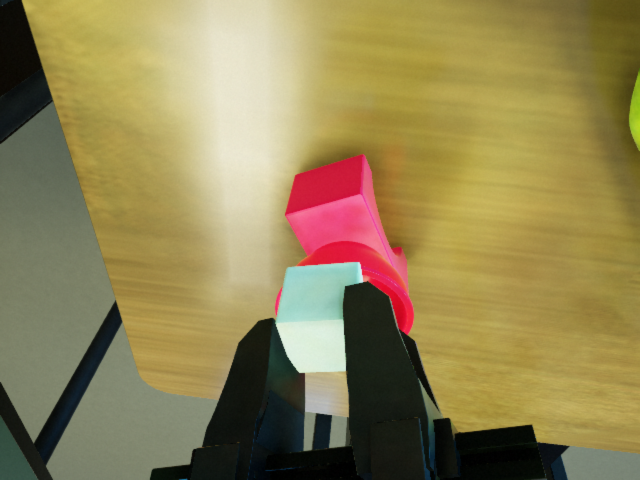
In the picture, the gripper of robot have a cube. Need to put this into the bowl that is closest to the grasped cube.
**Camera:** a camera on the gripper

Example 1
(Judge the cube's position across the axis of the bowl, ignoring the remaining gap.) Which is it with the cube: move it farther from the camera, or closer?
Move it farther from the camera, 13.5 mm.
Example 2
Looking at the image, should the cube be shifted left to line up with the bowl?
No
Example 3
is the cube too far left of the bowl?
yes
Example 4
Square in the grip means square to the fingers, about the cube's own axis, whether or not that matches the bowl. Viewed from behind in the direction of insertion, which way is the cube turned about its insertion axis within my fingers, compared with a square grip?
Clockwise
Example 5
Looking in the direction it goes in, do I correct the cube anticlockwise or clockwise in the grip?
anticlockwise
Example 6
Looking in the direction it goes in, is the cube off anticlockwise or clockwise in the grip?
clockwise
